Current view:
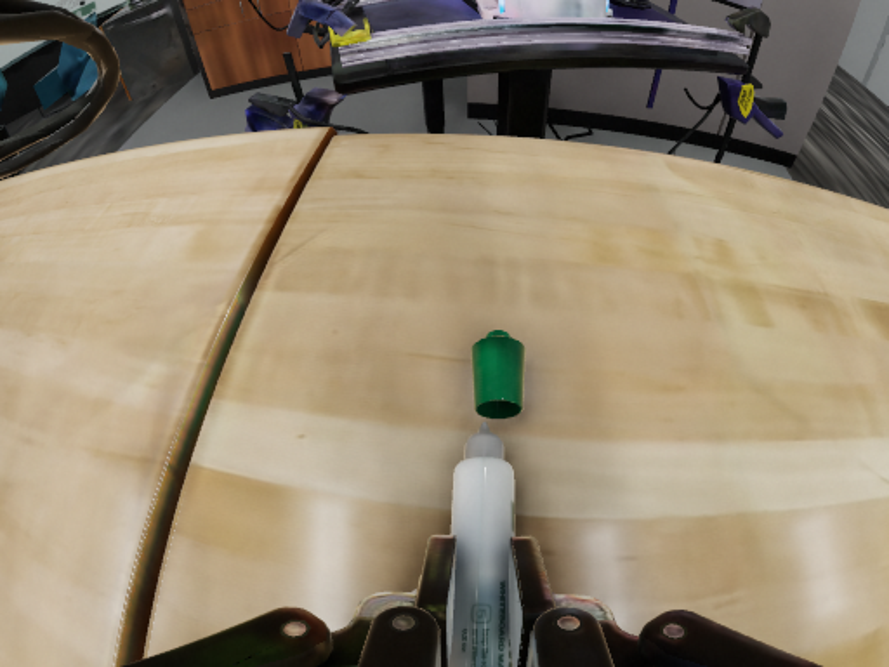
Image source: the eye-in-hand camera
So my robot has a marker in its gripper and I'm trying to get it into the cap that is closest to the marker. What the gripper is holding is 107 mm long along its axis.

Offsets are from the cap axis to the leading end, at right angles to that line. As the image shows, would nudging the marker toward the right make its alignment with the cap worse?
No
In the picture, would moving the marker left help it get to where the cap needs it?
No
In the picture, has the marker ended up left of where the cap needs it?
Yes
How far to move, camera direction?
2.1 mm toward the camera.
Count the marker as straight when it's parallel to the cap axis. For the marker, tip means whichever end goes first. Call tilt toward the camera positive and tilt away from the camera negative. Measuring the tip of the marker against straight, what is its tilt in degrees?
-5°
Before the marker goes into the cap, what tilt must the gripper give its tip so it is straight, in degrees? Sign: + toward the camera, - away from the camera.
+5°
